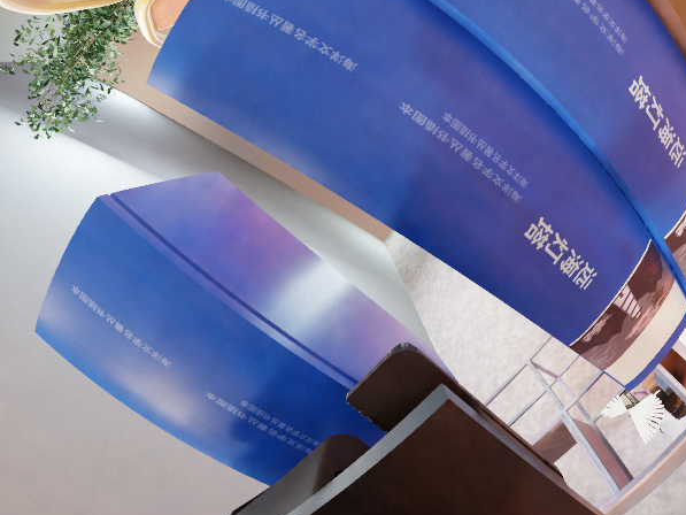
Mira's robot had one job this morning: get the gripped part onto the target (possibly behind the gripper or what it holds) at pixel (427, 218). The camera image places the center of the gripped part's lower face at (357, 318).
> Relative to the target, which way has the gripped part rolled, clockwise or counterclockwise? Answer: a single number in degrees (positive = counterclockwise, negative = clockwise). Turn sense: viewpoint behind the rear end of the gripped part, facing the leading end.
0
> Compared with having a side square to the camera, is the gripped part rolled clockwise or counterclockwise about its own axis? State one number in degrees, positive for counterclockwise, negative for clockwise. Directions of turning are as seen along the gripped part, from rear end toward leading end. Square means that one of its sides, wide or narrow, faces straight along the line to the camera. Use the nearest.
-25
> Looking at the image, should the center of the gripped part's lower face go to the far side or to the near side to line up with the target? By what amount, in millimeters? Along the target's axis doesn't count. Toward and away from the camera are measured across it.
Unclear from this view: probably between 14.0 mm to the near side and 13.0 mm to the far side. I'd look again from closer, or from another side.
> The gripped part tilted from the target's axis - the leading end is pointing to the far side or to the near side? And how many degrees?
far side, 12°
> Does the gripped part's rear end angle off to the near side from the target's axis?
yes
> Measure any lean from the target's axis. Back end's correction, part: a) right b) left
a
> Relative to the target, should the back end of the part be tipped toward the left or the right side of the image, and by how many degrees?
Toward the right side, 6 degrees
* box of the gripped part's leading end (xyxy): [96, 171, 539, 491]
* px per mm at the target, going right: 2.1
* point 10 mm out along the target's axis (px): (414, 235)
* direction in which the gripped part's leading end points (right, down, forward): [0.67, -0.74, -0.08]
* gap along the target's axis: 58.9 mm
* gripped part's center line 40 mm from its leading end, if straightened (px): (316, 371)
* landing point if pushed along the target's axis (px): (429, 222)
